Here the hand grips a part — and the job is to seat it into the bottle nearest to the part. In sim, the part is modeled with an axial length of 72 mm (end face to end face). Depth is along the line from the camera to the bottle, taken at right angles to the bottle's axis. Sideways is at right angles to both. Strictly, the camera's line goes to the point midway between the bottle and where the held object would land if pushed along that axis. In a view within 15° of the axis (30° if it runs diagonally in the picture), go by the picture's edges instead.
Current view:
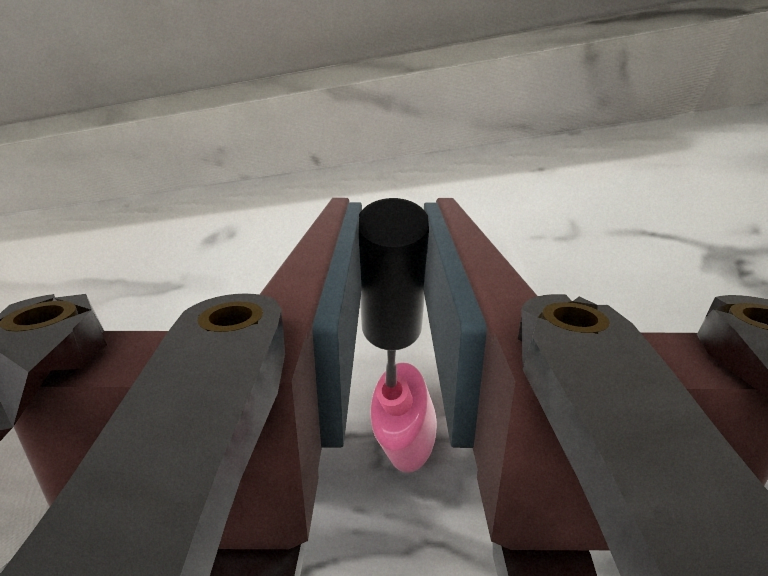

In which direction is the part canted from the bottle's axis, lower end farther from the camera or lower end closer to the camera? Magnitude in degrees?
2 degrees closer

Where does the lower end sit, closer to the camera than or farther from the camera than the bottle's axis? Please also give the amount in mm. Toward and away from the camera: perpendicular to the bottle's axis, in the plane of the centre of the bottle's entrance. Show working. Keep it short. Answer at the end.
Lower end at (391, 382), bottle at (392, 389)
Gap along the axis ≈ 3.0 mm
Pushed straight in, it lands at (392, 385)
Its miss has a component of 3.6 px farther from the camera
Scale that way ≈ 2.79 px/mm
Offset = 3.6 / 2.79 = 1.3 mm
=> 1.3 mm farther

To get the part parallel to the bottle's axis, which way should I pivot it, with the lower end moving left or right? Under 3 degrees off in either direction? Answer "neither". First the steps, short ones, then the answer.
Lower end at (391, 382)
50 mm back along its center line: (392, 286)
If it were straight, that would be at (356, 306)
The difference has a component of 41.6 px right
At about 4.07 px/mm, that's 41.6 / 4.07 = 10.2 mm
Its back end leans asin(10.2 / 50) = 12° that way, so its lower end points left
=> right
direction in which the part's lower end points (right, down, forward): [0.01, 0.63, 0.77]
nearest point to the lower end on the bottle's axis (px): (390, 386)
